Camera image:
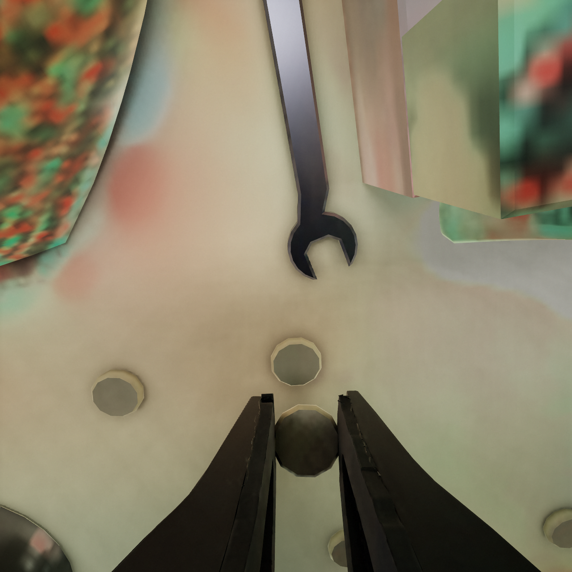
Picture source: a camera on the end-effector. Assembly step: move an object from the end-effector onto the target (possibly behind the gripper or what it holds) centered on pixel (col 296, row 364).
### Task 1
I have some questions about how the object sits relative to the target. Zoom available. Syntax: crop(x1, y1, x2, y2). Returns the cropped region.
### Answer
crop(220, 280, 450, 510)
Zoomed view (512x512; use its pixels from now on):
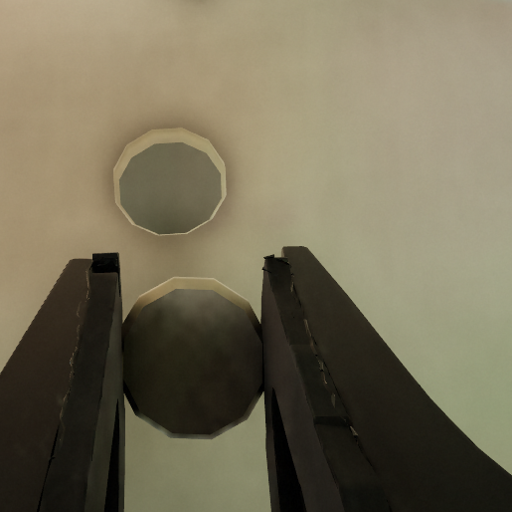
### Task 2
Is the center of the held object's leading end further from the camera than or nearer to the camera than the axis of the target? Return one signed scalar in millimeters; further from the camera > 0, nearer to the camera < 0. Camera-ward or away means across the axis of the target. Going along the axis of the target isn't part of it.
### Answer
2.0
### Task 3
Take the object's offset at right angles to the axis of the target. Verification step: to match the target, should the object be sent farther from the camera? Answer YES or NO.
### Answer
NO
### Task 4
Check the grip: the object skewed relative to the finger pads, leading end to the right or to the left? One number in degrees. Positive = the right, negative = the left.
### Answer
0
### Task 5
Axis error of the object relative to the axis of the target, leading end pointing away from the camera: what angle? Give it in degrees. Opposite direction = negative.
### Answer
26
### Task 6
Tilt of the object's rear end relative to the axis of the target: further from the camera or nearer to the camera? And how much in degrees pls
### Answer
26 deg nearer
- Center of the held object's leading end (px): [191, 350]
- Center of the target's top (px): [170, 189]
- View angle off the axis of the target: 29 deg
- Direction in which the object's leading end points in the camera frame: [0.02, 0.13, 0.99]
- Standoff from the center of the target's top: 32.1 mm
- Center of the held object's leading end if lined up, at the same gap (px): [187, 335]
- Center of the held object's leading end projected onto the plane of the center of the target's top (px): [173, 201]
